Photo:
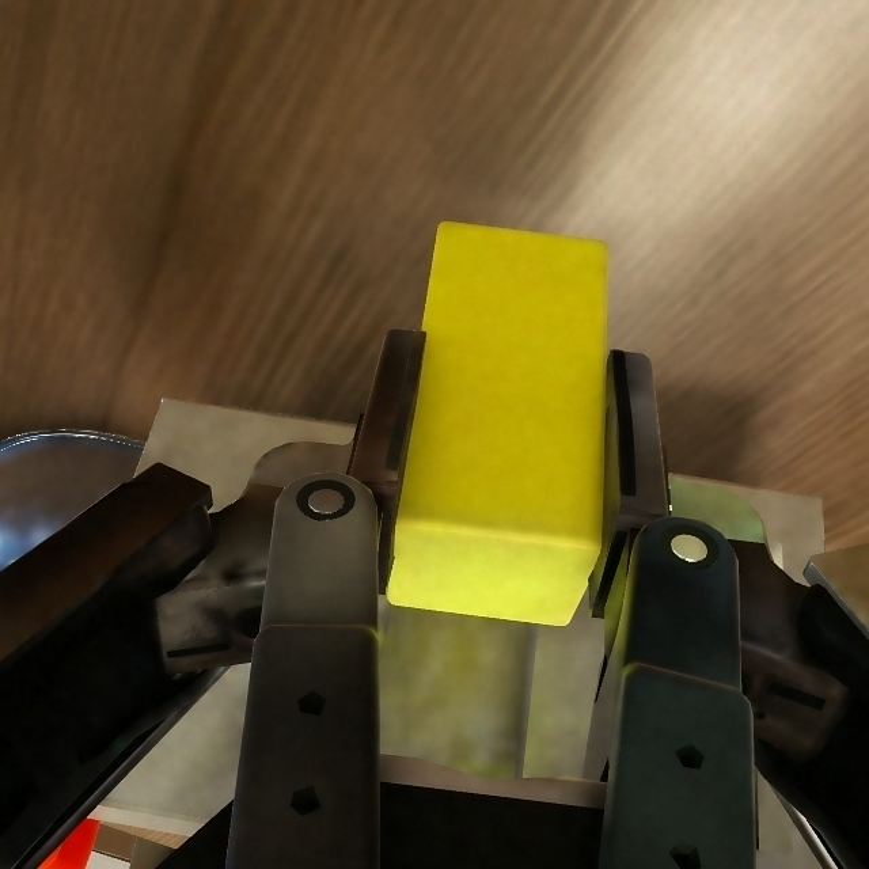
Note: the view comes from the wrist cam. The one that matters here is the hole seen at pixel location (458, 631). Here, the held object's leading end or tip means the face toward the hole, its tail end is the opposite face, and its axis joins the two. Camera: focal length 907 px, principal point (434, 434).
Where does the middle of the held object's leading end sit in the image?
(491, 463)
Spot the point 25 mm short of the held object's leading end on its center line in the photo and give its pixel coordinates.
(508, 379)
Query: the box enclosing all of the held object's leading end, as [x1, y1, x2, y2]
[386, 327, 576, 629]
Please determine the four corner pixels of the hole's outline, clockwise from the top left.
(408, 483), (551, 505), (519, 807), (350, 778)
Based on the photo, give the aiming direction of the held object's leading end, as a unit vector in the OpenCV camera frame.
[-0.05, 0.55, 0.83]
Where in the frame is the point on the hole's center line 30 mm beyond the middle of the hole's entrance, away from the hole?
(467, 575)
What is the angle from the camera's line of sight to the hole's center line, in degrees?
18°
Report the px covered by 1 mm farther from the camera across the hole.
4.9
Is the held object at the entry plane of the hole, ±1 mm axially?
no
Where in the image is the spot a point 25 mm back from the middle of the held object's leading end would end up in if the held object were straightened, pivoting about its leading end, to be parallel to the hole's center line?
(503, 387)
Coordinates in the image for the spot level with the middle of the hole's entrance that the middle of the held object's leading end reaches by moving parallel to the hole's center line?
(479, 529)
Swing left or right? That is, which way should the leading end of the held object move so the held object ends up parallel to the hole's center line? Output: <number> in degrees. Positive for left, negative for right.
-1
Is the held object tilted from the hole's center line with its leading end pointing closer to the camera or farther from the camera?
closer
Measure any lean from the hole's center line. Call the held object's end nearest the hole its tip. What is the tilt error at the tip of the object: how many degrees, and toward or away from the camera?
4° toward the camera
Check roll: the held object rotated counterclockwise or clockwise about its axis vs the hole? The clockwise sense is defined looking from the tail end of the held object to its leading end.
counterclockwise
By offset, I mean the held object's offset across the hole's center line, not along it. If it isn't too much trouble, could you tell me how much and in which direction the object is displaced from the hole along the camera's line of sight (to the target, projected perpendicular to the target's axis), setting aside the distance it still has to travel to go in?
22.2 mm away from the camera
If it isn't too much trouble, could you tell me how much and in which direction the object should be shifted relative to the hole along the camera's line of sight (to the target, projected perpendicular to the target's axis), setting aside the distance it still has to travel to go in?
22.2 mm toward the camera
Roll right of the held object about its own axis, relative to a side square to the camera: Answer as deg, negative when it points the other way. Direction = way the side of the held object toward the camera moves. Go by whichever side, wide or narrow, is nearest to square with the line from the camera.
5
